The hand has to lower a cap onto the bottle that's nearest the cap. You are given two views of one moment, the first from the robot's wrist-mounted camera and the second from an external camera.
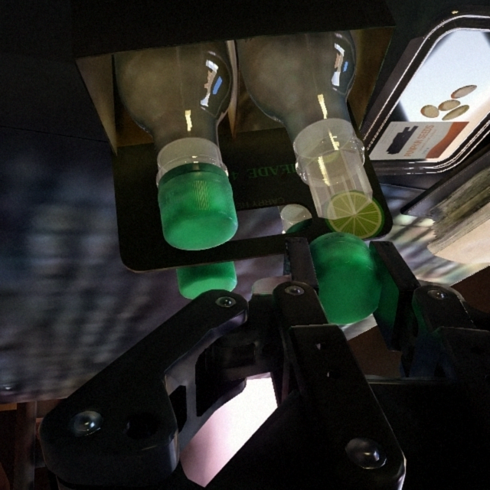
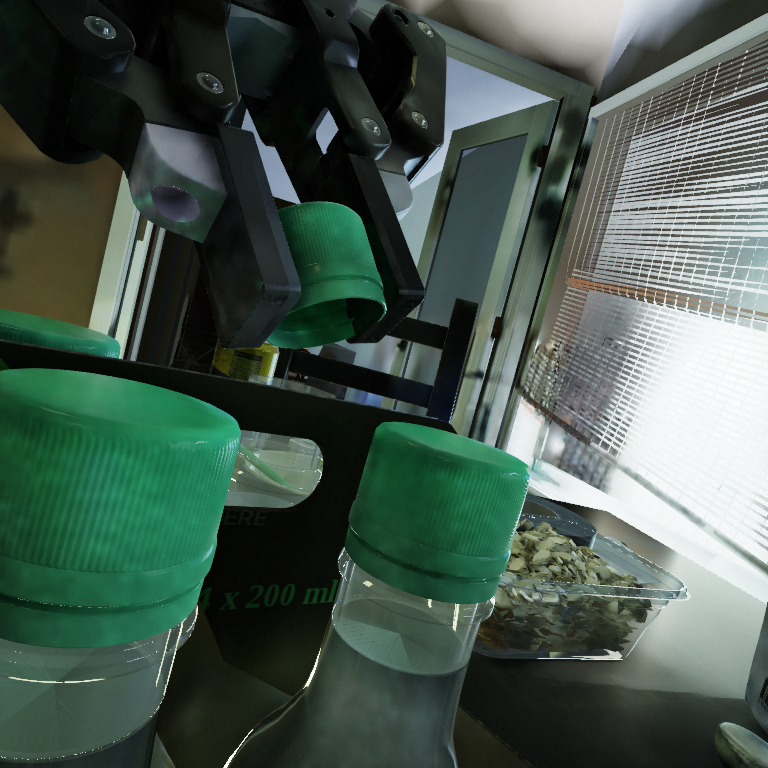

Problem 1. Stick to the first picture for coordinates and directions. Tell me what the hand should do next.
Tilt the cap's tail end 35° farther from the camera, pivoting on its leading end. Shift the cap 9 mm right and 11 mm closer to the camera. Then slide it straight on.
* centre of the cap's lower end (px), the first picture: (335, 262)
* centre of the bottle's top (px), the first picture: (344, 204)
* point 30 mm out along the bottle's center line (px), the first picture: (370, 282)
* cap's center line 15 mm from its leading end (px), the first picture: (342, 285)
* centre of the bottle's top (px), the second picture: (293, 386)
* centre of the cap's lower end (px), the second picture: (326, 324)
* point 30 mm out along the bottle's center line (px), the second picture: (328, 256)
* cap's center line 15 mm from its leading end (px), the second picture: (309, 258)
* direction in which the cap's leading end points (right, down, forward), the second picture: [0.26, 0.94, -0.23]
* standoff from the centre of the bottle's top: 15 mm
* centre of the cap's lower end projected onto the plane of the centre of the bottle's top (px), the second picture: (306, 398)
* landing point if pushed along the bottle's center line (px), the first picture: (324, 225)
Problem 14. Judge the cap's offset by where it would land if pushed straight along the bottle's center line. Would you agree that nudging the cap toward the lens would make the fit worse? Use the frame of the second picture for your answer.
Yes
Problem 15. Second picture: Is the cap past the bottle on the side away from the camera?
No
